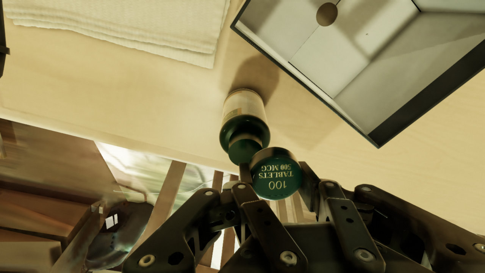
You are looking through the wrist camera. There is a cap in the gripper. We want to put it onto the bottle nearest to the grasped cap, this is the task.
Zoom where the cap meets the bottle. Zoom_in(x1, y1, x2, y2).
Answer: zoom_in(210, 70, 340, 200)
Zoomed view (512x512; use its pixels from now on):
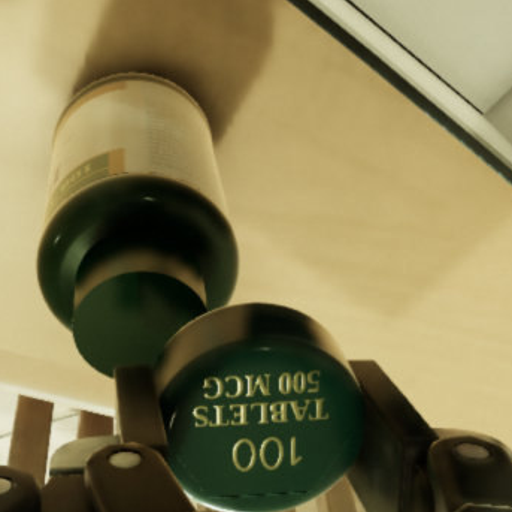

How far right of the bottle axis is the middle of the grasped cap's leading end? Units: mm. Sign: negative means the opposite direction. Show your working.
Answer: Leading end at (248, 387), bottle at (141, 329)
Gap along the axis ≈ 23.7 mm
Pushed straight on, it lands at (233, 317)
Its miss has a component of 92.7 px right
Scale that way ≈ 4.51 px/mm
Offset = 92.7 / 4.51 = 20.6 mm
Answer: 20.6
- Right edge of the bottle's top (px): (210, 320)
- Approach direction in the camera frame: [-0.02, -0.53, 0.85]
